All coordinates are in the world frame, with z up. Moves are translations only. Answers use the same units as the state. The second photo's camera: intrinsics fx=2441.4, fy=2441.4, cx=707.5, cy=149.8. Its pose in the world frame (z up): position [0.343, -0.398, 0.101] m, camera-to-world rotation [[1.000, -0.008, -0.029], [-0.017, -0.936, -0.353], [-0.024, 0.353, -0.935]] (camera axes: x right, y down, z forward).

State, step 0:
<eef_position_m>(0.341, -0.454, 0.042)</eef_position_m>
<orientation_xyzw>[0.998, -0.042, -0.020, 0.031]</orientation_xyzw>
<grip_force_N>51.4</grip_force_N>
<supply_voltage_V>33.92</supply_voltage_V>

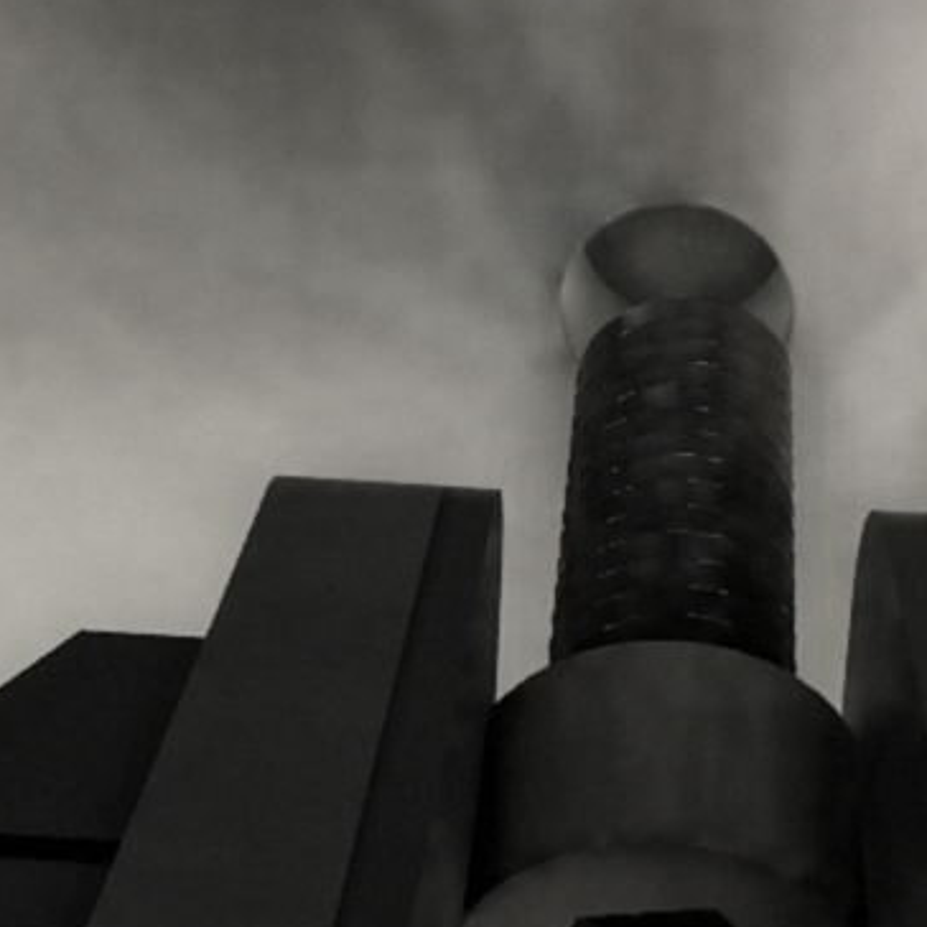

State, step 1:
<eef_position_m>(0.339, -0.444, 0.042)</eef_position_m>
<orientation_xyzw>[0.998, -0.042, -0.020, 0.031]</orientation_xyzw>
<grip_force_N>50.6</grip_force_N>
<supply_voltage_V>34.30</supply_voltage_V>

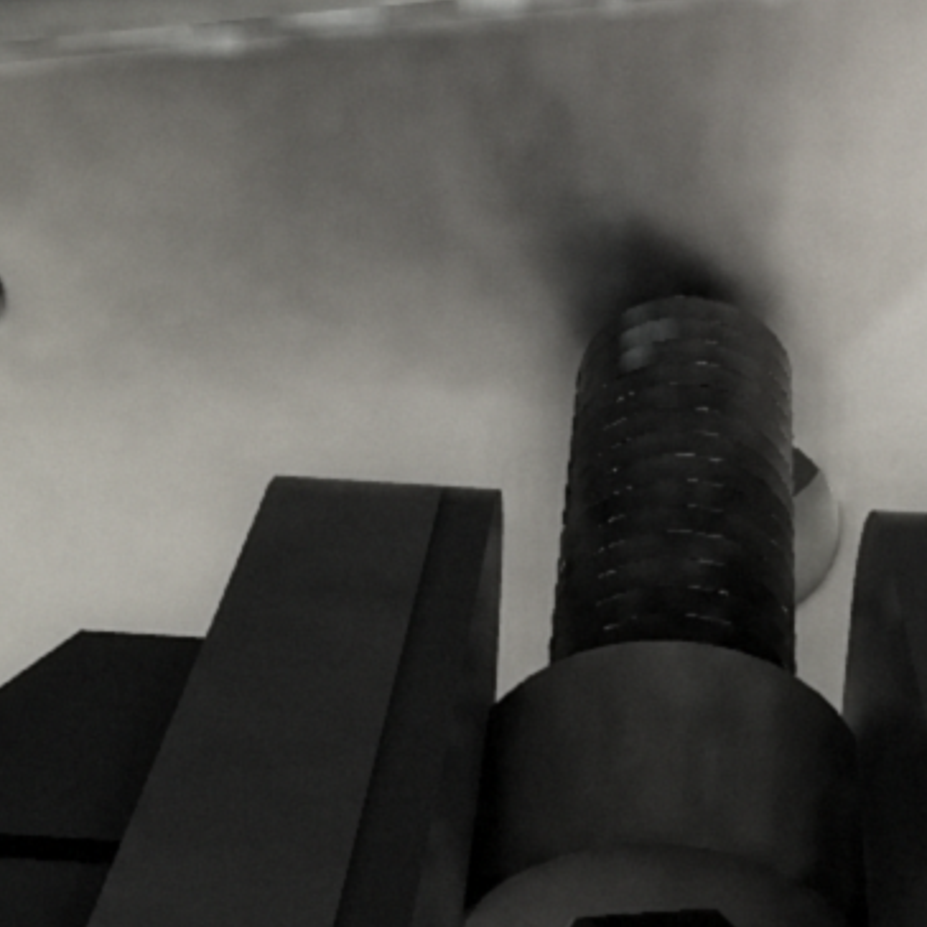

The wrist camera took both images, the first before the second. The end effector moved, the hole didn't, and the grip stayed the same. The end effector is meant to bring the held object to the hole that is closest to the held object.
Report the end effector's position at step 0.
(0.341, -0.454, 0.042)
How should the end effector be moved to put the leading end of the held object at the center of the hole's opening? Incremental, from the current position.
(0.002, -0.008, -0.002)
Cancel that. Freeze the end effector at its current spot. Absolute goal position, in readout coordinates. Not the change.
(0.339, -0.444, 0.042)
